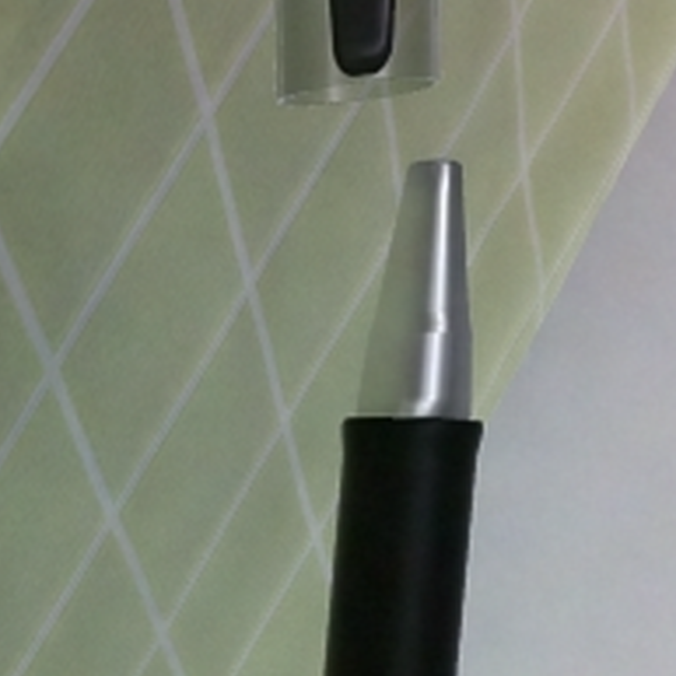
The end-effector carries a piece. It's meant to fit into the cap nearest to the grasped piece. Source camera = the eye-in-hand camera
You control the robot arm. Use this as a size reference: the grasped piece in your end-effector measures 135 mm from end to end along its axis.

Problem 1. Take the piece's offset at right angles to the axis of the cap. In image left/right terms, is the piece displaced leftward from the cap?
No
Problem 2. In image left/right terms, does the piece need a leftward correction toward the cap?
Yes
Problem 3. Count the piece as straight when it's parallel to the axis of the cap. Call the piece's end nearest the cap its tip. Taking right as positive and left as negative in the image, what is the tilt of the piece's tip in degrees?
5°
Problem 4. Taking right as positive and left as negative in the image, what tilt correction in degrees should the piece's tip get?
-5°
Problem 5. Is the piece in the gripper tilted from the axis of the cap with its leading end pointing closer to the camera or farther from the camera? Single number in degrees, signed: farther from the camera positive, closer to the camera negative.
3
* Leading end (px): (435, 162)
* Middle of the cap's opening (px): (357, 92)
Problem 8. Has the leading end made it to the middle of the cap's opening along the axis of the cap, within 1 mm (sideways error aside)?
No
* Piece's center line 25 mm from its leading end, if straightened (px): (437, 570)
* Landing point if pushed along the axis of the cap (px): (434, 83)
